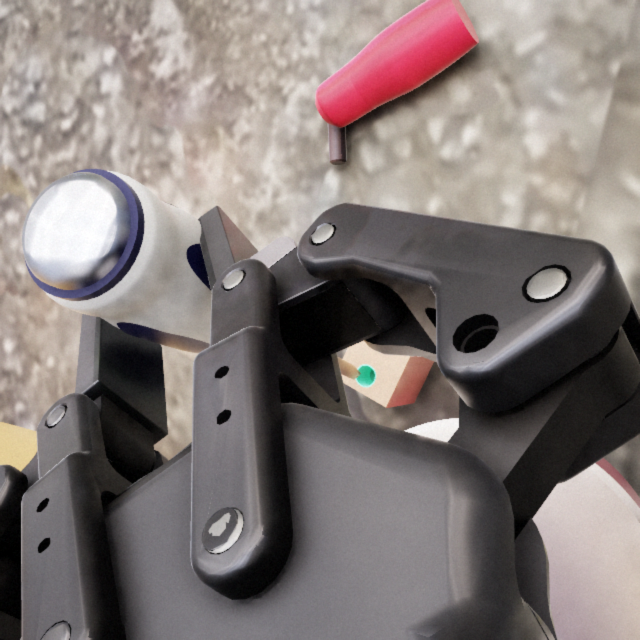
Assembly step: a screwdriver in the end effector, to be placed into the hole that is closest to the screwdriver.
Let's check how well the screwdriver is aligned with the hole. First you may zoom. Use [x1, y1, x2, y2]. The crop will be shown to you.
[320, 320, 420, 420]
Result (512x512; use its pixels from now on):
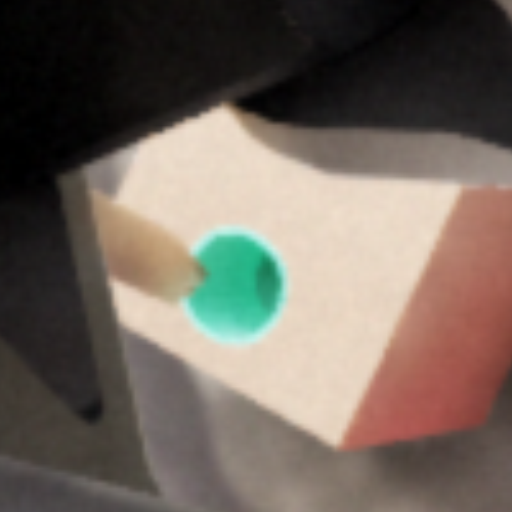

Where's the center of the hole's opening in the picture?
(233, 285)

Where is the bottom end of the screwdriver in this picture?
(195, 282)

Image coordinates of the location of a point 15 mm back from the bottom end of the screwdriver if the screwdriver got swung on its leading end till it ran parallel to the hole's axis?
(128, 286)

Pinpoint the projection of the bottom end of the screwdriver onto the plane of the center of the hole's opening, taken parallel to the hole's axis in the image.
(225, 280)

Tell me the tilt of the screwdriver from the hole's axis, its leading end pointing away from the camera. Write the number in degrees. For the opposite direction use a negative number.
8

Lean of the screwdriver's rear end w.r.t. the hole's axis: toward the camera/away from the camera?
Toward

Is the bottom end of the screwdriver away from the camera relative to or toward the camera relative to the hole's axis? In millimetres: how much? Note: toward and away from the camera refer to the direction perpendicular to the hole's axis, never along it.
Away, 1 mm

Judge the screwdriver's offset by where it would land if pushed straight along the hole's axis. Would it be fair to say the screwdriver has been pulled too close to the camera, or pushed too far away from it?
pushed

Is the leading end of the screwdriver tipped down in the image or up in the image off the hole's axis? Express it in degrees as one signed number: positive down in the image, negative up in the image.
9

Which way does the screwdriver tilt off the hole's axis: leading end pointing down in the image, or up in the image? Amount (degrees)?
Down, 9 deg
